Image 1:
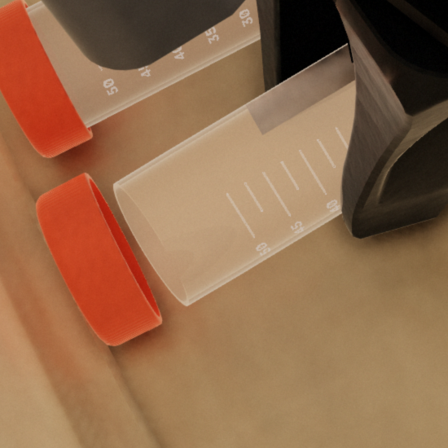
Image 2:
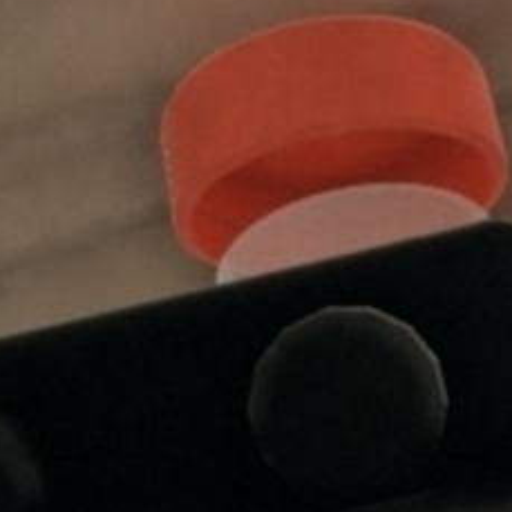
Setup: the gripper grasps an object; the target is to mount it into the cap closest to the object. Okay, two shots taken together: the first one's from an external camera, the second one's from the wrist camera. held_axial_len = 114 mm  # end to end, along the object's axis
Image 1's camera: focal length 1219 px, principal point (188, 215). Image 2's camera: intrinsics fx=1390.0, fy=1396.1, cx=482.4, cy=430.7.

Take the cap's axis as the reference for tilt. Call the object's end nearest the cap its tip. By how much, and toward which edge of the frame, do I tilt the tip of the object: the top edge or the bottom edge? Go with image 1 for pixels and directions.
4° toward the top edge

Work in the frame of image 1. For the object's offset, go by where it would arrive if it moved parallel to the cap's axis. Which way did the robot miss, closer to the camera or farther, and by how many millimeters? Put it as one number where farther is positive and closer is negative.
+3.3 mm

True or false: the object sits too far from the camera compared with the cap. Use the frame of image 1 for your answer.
True

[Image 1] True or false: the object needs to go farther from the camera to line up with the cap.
False

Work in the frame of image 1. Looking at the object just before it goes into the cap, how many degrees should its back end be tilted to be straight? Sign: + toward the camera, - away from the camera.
-6°

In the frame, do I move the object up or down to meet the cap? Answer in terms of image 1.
up

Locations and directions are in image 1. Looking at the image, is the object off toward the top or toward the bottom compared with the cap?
It's off toward the bottom of the image.

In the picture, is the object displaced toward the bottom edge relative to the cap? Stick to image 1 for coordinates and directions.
Yes
